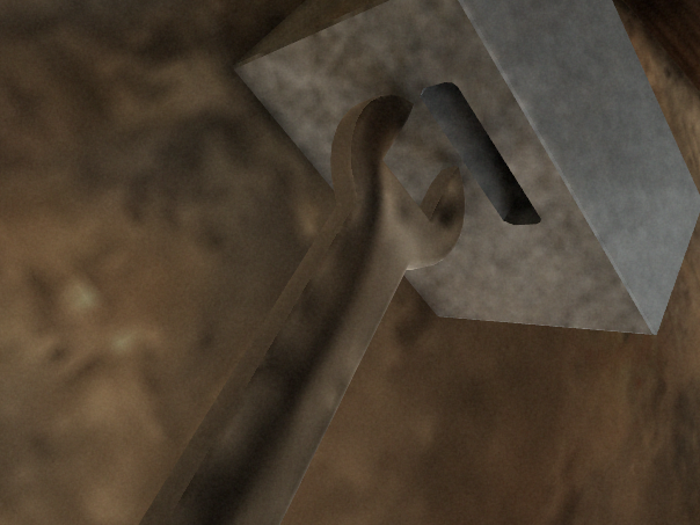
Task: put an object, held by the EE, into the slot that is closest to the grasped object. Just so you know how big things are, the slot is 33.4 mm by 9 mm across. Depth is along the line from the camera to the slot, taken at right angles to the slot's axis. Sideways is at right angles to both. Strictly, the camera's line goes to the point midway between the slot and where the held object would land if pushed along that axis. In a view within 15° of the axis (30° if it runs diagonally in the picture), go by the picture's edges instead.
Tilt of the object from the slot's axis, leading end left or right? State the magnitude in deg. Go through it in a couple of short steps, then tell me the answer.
Leading end at (427, 139)
50 mm back along its center line: (305, 368)
If it were straight, that would be at (256, 366)
The difference has a component of 42.4 px right
At about 7.43 px/mm, that's 42.4 / 7.43 = 5.7 mm
Its tail end leans asin(5.7 / 50) = 7° that way, so its leading end points left
Final answer: Left, 7°
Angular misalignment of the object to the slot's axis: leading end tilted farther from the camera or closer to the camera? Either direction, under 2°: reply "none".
Farther
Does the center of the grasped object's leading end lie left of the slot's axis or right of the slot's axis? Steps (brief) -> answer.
Leading end at (427, 139), slot at (482, 159)
Gap along the axis ≈ 1.1 mm
Pushed straight in, it lands at (430, 135)
Its miss has a component of 57.1 px left
Scale that way ≈ 5.49 px/mm
Offset = 57.1 / 5.49 = 10.4 mm
Final answer: Left
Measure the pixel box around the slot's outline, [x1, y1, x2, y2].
[421, 82, 540, 225]
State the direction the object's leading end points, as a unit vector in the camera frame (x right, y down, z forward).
[0.30, -0.67, 0.68]
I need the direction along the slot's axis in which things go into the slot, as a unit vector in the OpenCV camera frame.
[0.47, -0.70, 0.54]
